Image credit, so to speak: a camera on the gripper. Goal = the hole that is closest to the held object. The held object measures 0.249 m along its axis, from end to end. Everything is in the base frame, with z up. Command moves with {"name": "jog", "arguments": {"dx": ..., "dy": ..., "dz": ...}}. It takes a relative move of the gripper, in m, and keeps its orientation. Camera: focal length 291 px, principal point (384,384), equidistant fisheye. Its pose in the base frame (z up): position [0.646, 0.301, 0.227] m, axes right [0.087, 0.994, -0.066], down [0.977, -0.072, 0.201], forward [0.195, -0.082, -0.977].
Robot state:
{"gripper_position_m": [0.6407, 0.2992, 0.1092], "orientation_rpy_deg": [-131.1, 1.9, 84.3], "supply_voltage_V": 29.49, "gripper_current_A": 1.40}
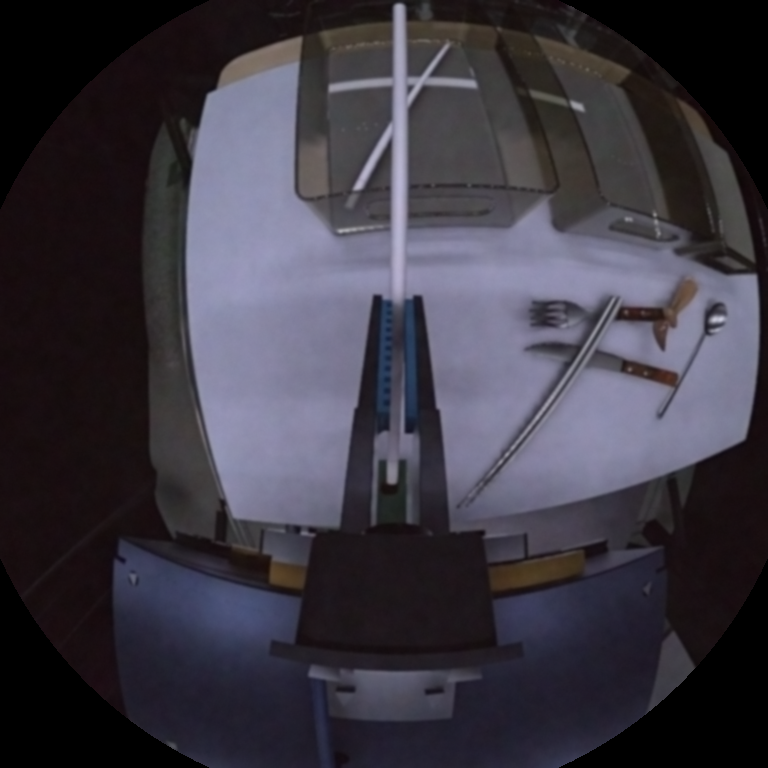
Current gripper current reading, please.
1.40 A
